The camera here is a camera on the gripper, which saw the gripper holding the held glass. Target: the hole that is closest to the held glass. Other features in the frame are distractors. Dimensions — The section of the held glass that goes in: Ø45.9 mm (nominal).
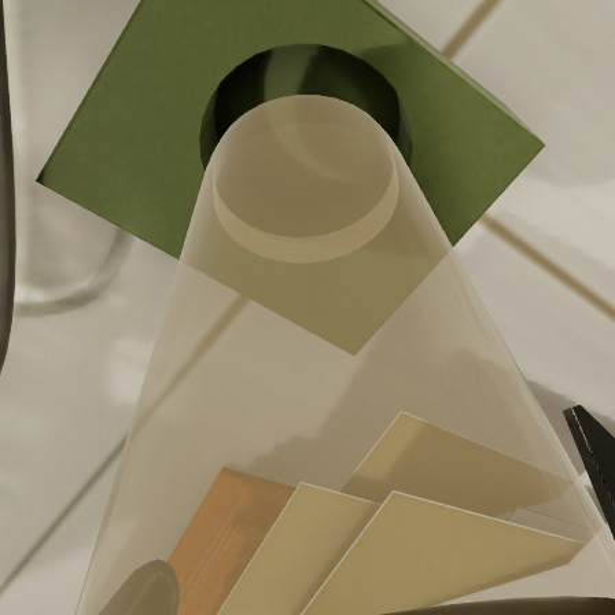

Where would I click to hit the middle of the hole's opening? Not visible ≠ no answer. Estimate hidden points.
(307, 151)
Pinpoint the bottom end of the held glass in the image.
(305, 173)
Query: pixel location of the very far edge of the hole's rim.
(305, 244)
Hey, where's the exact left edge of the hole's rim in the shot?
(199, 147)
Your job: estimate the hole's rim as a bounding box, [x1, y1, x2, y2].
[200, 43, 412, 243]
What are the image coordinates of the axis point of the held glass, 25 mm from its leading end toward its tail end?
(315, 255)
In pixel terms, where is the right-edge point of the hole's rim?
(412, 155)
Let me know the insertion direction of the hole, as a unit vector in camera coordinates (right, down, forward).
[-0.09, -0.45, 0.89]
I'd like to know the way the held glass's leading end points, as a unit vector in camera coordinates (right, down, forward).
[-0.15, -0.68, 0.72]
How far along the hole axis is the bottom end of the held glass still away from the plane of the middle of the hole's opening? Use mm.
5.7 mm
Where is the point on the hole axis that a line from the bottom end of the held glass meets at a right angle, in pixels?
(307, 160)
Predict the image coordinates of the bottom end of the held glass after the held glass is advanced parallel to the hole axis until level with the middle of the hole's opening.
(305, 163)
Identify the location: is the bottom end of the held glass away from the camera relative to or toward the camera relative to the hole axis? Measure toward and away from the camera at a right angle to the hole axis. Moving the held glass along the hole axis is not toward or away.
away
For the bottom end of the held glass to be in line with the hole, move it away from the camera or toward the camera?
toward
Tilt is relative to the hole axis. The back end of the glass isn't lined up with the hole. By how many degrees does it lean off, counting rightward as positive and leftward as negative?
+5.2°
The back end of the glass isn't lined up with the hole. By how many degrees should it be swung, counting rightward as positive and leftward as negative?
-5.2°
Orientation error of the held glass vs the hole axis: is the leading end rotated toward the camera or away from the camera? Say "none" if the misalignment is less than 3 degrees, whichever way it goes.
toward
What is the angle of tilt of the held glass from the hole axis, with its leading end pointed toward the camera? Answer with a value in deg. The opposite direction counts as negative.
15.8
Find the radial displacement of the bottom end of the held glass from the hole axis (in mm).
2.9
